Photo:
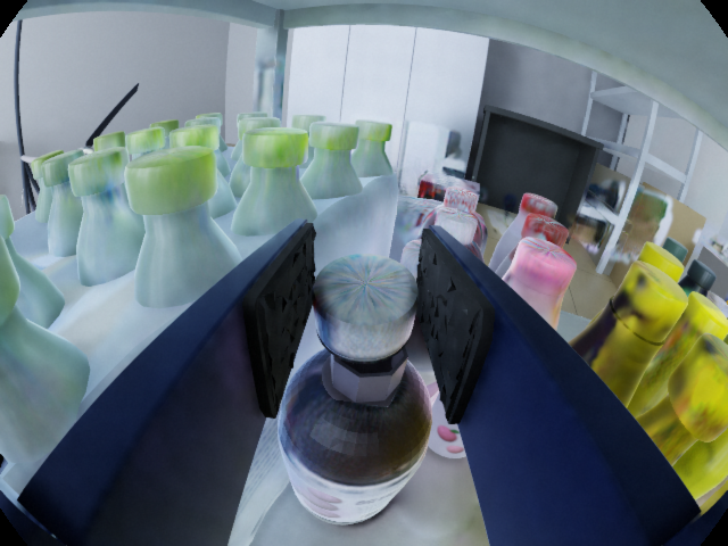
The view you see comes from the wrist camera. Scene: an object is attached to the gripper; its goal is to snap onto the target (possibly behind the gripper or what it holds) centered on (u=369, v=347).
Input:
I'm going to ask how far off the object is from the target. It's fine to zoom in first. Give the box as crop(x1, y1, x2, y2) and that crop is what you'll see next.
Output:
crop(300, 230, 480, 410)
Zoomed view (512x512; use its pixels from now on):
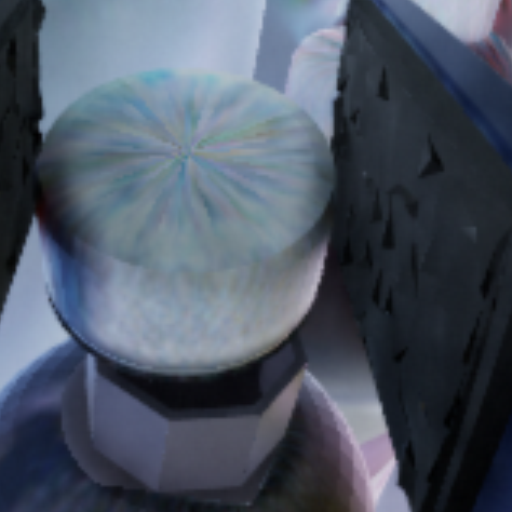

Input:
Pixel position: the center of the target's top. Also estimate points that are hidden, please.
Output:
[197, 335]

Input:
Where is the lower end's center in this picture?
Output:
[181, 266]

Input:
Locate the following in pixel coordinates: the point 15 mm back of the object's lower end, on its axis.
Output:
[184, 175]

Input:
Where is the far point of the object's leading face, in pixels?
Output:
[196, 172]

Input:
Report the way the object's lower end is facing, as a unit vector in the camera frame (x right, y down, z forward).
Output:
[-0.02, 0.76, 0.65]

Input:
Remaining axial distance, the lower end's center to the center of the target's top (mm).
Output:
6.4 mm

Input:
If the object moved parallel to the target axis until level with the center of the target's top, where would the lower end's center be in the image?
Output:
[176, 305]

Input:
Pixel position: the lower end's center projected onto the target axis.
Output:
[204, 296]

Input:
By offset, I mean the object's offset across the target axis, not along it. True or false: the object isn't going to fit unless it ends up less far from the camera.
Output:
True

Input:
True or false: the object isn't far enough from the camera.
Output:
False

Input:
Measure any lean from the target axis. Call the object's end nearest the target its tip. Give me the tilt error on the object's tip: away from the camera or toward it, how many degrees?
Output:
Away from the camera, 8.5°

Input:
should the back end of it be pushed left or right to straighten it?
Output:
right

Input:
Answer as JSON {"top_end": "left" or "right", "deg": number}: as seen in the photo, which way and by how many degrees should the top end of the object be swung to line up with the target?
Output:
{"top_end": "right", "deg": 3.8}
